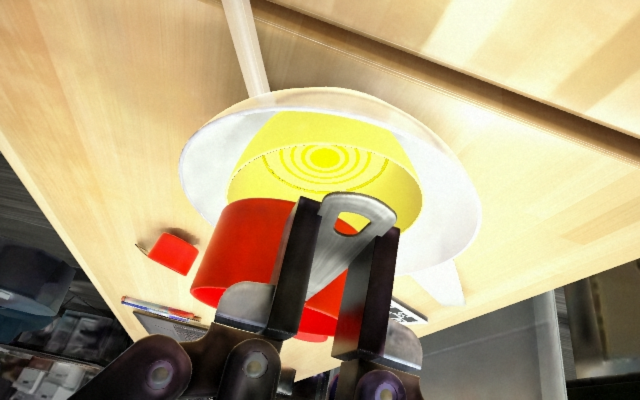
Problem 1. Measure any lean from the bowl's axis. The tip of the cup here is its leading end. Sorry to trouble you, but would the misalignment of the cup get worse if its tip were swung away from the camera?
No
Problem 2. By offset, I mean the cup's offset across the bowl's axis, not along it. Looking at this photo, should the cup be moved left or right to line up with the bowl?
It should be moved right.
